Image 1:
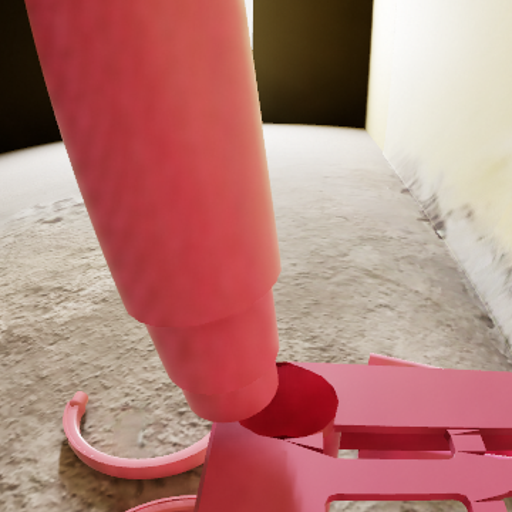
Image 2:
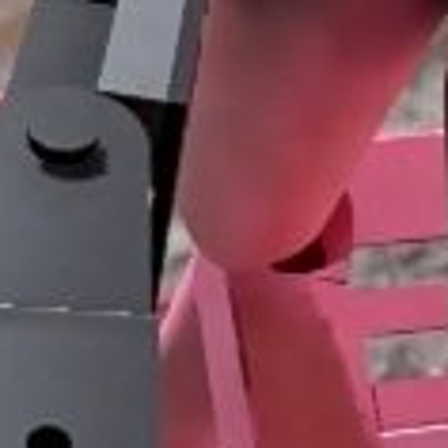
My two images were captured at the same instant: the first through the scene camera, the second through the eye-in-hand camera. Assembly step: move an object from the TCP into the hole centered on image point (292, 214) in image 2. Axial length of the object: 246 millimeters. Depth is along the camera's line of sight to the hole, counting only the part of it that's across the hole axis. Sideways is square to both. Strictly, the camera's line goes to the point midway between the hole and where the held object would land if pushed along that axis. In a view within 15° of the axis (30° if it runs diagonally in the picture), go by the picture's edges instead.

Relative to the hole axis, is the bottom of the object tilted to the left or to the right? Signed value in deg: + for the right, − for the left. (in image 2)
+1
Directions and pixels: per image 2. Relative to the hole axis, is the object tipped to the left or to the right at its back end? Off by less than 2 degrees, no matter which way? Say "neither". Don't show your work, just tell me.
neither
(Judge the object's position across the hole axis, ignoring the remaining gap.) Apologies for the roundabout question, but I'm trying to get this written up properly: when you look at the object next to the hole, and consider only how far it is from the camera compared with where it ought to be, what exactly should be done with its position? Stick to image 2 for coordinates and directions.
Move it farther from the camera
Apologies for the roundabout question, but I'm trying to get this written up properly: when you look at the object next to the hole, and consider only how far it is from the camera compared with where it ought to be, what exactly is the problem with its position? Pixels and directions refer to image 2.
It's too close to the camera
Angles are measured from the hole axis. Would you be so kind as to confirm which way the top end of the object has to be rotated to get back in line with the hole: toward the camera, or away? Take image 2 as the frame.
Away
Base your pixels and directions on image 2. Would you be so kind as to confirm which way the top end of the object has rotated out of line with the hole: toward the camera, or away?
Toward
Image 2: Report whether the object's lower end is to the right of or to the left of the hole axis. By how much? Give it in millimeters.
7 mm left
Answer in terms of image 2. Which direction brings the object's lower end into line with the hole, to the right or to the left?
right
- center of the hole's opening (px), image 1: [284, 399]
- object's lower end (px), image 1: [231, 385]
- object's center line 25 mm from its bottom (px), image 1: [199, 273]
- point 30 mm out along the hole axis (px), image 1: [287, 256]
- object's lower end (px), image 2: [241, 218]
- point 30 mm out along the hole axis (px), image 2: [332, 145]
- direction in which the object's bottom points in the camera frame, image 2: [-0.05, 0.28, 0.96]
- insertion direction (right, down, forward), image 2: [-0.15, 0.41, 0.90]
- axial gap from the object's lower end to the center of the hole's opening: 4 mm
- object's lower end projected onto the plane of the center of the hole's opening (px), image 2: [236, 227]
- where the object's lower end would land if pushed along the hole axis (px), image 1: [232, 402]
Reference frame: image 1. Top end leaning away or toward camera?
toward
